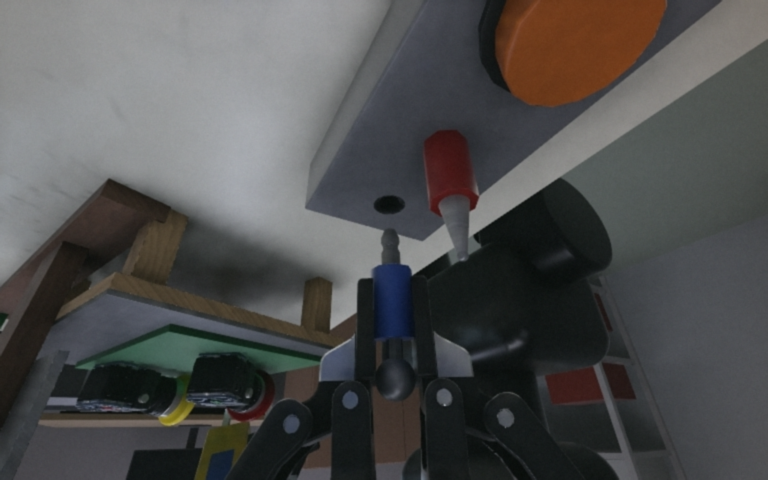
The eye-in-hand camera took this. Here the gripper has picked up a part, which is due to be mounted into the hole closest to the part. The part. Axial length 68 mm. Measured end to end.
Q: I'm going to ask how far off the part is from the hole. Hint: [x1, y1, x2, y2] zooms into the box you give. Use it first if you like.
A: [330, 130, 490, 290]
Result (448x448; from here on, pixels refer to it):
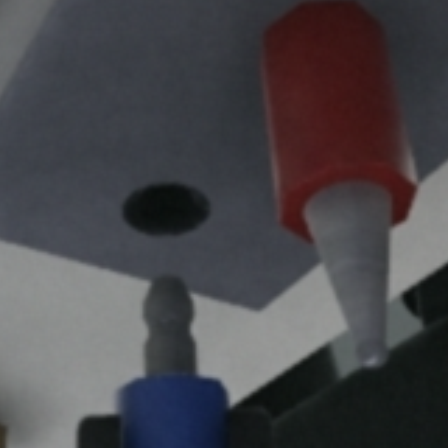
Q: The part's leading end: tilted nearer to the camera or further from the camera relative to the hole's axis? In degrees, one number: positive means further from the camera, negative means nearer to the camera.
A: -8.3
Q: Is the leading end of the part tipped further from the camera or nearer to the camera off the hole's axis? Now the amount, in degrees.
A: nearer, 8.3°
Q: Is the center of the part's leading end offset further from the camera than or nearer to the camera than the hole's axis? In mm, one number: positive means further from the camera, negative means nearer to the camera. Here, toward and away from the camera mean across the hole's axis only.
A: -5.9
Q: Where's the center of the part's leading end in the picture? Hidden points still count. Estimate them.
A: (167, 280)
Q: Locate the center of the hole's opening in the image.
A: (166, 210)
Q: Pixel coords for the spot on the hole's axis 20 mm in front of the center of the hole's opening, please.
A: (170, 310)
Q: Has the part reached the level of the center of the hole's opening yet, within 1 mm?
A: no
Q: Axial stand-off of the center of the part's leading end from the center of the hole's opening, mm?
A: 18.0 mm
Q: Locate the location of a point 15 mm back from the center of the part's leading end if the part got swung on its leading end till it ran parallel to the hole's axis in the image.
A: (170, 366)
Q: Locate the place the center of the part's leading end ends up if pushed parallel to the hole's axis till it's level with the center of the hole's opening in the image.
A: (163, 189)
